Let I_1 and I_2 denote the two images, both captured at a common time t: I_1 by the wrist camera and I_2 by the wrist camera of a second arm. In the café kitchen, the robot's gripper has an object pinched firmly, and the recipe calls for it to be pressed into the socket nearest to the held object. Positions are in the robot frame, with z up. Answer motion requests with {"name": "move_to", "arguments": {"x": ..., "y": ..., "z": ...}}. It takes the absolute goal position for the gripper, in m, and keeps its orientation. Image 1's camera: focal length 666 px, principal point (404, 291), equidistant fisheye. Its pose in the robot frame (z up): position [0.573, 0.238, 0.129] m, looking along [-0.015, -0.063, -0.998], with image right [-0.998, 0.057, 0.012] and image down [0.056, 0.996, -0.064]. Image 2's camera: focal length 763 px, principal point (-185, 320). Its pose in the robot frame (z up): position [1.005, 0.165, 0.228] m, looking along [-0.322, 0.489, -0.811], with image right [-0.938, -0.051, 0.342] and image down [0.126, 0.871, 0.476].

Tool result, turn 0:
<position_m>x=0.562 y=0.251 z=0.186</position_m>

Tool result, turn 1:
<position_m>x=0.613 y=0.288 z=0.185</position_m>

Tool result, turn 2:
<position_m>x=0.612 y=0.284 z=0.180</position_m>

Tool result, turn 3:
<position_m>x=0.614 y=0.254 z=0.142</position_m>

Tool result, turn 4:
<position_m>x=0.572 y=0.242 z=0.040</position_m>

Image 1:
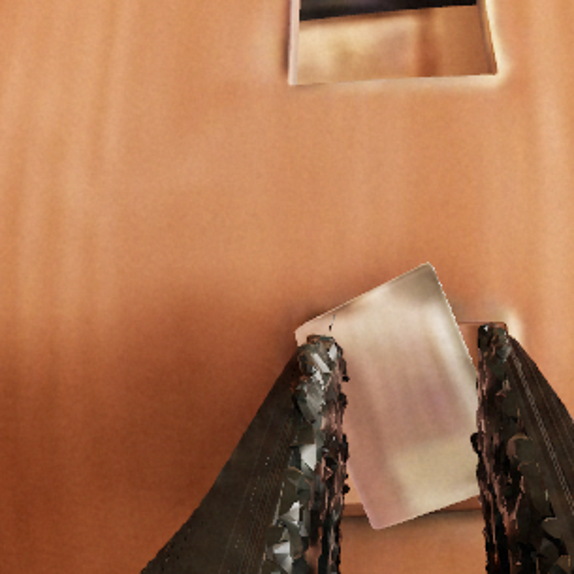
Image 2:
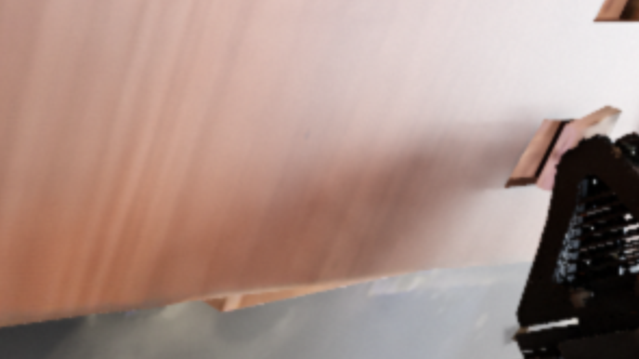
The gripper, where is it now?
x=0.572 y=0.242 z=0.040
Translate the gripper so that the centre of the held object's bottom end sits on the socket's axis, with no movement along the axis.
{"name": "move_to", "arguments": {"x": 0.572, "y": 0.247, "z": 0.040}}
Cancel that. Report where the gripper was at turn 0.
x=0.562 y=0.251 z=0.186
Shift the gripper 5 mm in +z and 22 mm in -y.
{"name": "move_to", "arguments": {"x": 0.572, "y": 0.220, "z": 0.045}}
